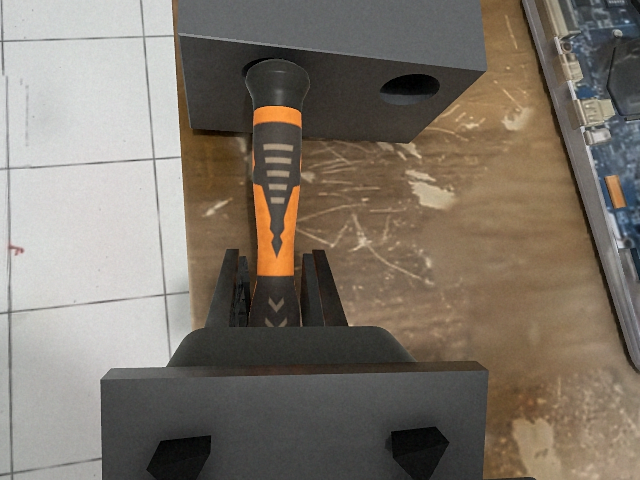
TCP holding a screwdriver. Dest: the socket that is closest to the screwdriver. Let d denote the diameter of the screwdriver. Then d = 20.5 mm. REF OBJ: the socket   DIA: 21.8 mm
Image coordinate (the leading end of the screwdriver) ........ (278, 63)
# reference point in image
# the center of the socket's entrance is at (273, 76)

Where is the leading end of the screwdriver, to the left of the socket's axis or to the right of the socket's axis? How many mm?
1.7 mm right

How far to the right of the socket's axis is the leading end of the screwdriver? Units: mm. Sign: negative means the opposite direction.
1.7

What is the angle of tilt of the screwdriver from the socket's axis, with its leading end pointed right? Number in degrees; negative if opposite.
1

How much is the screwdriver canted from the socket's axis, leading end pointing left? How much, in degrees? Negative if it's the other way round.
-1

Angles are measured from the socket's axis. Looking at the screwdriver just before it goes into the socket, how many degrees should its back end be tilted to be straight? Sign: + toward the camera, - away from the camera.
+9°

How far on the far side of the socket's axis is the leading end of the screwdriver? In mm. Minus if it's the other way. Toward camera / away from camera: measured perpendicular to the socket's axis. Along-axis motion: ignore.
-9.1
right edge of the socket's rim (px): (305, 77)
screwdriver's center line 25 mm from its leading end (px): (277, 141)
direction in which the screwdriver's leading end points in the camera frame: [0.01, -1.00, 0.03]

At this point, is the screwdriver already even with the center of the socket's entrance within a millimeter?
yes
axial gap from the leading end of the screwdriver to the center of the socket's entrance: 0.8 mm
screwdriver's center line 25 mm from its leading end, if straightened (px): (279, 137)
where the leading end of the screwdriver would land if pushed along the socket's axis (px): (278, 61)
